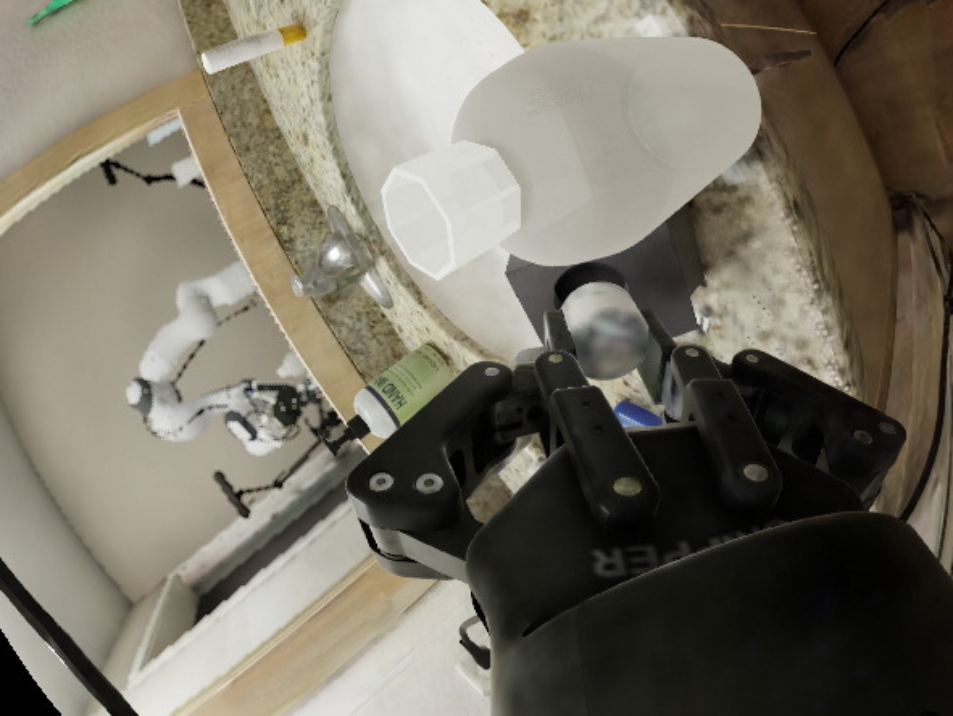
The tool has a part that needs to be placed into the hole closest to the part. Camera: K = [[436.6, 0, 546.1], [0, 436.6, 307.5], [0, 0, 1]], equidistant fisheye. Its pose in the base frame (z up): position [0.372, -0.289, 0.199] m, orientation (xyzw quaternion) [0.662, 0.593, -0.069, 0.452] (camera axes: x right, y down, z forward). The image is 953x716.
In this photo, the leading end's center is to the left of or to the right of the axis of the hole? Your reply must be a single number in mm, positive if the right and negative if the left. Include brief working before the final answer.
Leading end at (597, 318), hole at (591, 296)
Gap along the axis ≈ 20.4 mm
Pushed straight in, it lands at (594, 292)
Its miss has a component of 4.0 px to the right
Scale that way ≈ 2.31 px/mm
Offset = 4.0 / 2.31 = 1.7 mm
Answer: +1.7
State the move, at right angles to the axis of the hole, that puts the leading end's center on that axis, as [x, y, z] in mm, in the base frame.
[1.5, -1.6, 1.2]
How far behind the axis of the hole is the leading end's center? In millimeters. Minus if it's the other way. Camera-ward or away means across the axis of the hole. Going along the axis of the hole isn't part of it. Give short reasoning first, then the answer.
Leading end at (597, 318), hole at (591, 296)
Gap along the axis ≈ 20.4 mm
Pushed straight in, it lands at (594, 292)
Its miss has a component of 3.6 px toward the viewer
Scale that way ≈ 2.02 px/mm
Offset = 3.6 / 2.02 = 1.8 mm
Answer: -1.8
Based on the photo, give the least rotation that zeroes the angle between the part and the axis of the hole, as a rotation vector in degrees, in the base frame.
[8, 2, -2]
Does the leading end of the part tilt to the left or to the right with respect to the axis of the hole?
left
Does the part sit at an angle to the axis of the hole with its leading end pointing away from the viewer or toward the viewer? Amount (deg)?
away, 4 degrees
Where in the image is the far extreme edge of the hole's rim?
(594, 328)
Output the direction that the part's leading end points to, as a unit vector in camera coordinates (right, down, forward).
[-0.08, -0.43, 0.90]
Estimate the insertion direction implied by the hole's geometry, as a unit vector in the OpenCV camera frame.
[0.03, -0.51, 0.86]
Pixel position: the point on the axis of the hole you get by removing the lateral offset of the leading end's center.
(593, 322)
